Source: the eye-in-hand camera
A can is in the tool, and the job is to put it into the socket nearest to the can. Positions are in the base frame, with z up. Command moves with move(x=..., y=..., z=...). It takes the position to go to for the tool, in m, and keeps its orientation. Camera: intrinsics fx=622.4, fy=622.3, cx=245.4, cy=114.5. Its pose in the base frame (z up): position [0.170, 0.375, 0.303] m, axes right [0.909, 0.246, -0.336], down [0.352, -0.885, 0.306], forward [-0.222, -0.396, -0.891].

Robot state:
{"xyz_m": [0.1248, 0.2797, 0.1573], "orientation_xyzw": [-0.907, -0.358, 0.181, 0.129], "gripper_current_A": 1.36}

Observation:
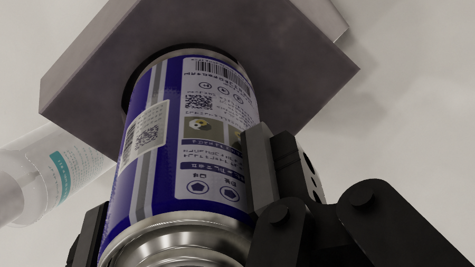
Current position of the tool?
[0.1248, 0.2797, 0.1573]
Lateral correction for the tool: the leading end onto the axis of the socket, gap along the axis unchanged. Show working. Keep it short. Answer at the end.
Now at [0.1248, 0.2797, 0.1573]
Move by [0.0002, -0.0042, -0.0001]
x: 0.1248 + 0.0002 = 0.1250
y: 0.2797 - 0.0042 = 0.2755
z: 0.1573 - 0.0001 = 0.1572
Answer: move(x=0.1250, y=0.2755, z=0.1572)
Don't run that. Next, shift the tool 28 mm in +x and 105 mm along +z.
move(x=0.1528, y=0.2797, z=0.2623)
